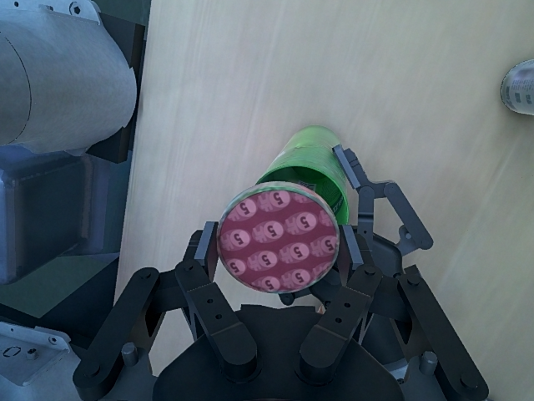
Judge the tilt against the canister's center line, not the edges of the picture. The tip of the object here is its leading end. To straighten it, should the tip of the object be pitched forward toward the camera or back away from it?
The tip should be pitched back away from the camera.
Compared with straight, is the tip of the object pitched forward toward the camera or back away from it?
The tip is pitched forward toward the camera.
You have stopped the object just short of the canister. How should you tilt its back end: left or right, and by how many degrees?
Left, 11°
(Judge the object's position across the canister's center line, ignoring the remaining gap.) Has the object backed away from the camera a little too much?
Yes
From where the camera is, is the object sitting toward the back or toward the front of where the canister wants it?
back
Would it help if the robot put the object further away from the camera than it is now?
No
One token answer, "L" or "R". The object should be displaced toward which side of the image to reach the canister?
R
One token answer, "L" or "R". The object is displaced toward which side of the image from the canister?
L
